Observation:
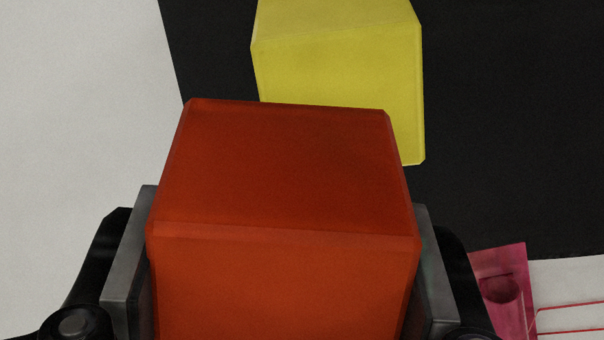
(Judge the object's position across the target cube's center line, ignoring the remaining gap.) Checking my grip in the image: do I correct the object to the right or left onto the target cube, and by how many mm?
Right, 18.2 mm
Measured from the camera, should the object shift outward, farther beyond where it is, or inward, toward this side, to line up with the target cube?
Inward
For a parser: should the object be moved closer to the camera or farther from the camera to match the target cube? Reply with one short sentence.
It should be moved closer to the camera.
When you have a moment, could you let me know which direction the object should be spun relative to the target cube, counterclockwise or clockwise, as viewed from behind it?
Counterclockwise
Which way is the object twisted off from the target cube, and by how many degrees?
Clockwise, 11.7°
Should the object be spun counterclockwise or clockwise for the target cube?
Counterclockwise
